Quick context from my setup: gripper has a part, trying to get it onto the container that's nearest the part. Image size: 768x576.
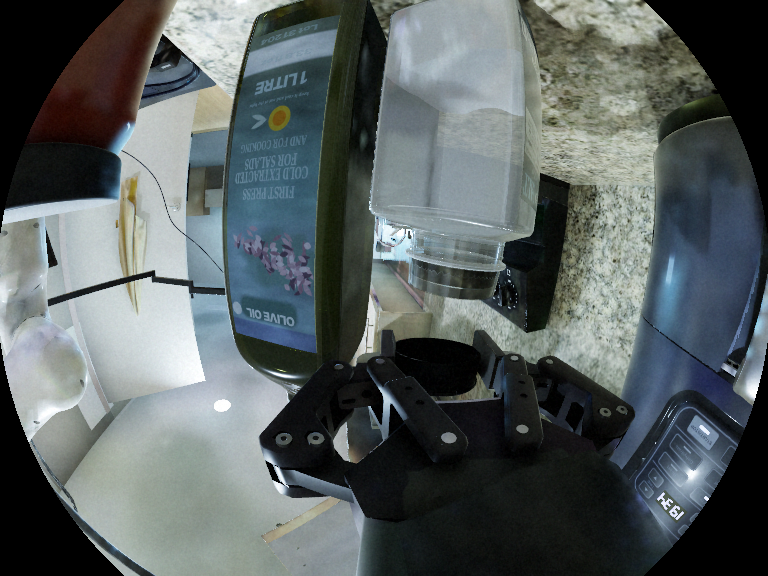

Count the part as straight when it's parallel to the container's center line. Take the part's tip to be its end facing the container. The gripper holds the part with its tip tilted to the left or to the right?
The tip is tilted to the left.
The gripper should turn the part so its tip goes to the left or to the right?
So the tip goes to the right.
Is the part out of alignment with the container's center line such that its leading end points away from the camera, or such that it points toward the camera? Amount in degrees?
Away, 11 degrees
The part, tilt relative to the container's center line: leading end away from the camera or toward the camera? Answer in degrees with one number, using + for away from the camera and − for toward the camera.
11
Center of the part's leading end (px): (436, 348)
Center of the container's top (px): (451, 286)
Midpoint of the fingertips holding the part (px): (432, 342)
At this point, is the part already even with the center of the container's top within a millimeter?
No
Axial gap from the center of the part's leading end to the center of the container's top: 39.0 mm
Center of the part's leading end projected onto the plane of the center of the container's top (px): (446, 286)
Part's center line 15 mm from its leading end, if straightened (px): (432, 369)
